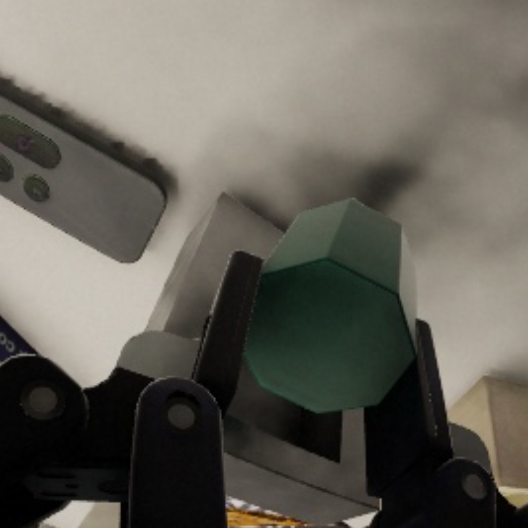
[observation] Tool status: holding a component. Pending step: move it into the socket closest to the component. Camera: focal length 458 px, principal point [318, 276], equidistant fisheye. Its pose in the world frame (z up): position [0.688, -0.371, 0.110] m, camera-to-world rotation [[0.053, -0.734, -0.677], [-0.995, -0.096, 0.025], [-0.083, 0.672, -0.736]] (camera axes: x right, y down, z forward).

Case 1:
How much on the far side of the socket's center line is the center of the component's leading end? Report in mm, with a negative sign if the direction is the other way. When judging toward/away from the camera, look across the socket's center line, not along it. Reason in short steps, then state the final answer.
Leading end at [306, 351], socket at [294, 379]
Gap along the axis ≈ 12.8 mm
Pushed straight in, it lands at [278, 370]
Its miss has a component of 9.0 px to the near side
Scale that way ≈ 2.43 px/mm
Offset = 9.0 / 2.43 = 3.7 mm
So: -3.7

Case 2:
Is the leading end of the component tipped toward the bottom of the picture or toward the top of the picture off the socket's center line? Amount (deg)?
19° down

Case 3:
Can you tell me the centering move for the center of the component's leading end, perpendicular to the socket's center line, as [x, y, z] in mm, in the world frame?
[-3.6, -4.8, -0.1]

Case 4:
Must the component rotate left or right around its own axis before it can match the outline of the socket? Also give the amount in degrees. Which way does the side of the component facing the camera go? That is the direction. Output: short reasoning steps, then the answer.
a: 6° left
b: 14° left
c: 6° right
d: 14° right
Across its leading end, its midline runs from [275, 336] to [336, 366]
Matched to the socket, that would run from [274, 341] to [336, 361]
So it's rolled about 14° left
So: d

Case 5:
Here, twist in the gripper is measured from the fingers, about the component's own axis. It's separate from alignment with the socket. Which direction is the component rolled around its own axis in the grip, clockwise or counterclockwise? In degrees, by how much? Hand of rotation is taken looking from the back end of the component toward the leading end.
13° clockwise

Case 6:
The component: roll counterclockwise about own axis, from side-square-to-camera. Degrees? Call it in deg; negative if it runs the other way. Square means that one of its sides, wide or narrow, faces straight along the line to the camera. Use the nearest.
6
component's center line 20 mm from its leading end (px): [338, 295]
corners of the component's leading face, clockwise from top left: [294, 299], [347, 326], [321, 417], [251, 383]
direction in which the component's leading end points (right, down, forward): [-0.41, 0.77, 0.49]
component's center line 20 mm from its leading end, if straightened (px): [357, 315]
